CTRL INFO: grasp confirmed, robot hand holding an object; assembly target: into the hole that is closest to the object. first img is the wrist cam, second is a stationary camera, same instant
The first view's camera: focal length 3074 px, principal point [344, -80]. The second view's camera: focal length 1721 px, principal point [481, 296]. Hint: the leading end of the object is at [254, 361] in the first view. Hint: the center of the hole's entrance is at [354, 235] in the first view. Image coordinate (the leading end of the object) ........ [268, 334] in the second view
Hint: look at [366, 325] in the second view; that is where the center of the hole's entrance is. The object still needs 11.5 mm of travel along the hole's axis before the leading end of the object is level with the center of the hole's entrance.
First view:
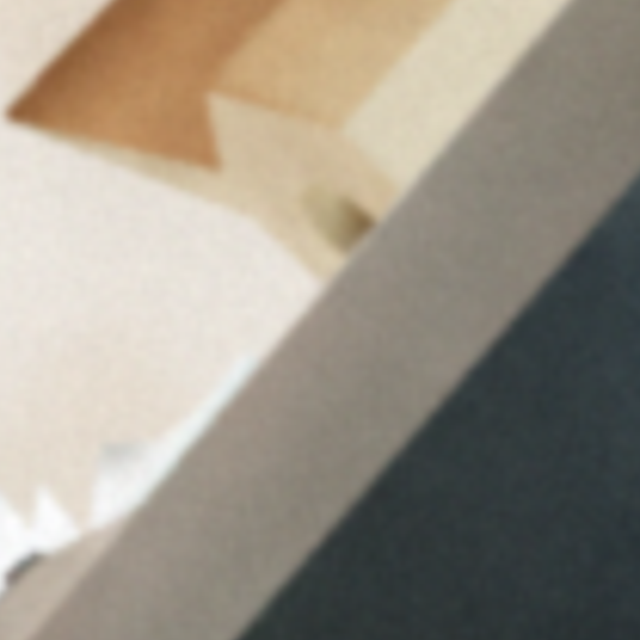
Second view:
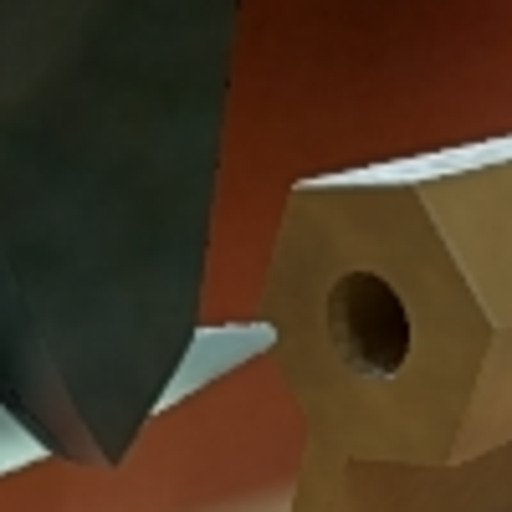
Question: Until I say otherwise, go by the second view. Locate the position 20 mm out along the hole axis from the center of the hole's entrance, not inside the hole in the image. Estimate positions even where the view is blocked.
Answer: [190, 382]
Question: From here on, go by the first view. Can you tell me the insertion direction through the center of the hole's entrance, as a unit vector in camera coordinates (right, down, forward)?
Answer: [0.62, -0.67, 0.41]
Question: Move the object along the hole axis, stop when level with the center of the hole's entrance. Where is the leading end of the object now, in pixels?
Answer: [364, 232]
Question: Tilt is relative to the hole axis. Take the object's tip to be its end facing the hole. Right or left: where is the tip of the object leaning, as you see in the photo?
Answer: left
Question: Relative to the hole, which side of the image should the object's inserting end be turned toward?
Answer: Right
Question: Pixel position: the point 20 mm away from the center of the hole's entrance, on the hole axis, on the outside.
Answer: [159, 462]
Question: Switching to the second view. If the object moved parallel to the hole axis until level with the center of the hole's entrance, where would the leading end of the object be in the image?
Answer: [365, 305]
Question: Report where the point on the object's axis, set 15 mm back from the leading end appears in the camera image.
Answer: [146, 371]
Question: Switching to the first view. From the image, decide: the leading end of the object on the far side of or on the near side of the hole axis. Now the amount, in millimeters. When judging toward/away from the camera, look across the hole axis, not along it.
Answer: 1.7 mm to the near side
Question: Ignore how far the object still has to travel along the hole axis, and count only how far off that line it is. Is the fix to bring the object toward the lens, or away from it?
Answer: Away from the lens, 1.7 mm.
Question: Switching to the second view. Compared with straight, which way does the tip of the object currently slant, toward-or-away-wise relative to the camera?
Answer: Away from the camera
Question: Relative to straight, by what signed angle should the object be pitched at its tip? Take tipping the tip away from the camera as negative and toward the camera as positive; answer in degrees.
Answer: +10°
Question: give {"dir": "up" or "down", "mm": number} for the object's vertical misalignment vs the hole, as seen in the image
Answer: {"dir": "up", "mm": 1.7}
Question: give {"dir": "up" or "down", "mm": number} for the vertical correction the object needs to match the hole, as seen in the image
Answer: {"dir": "down", "mm": 1.7}
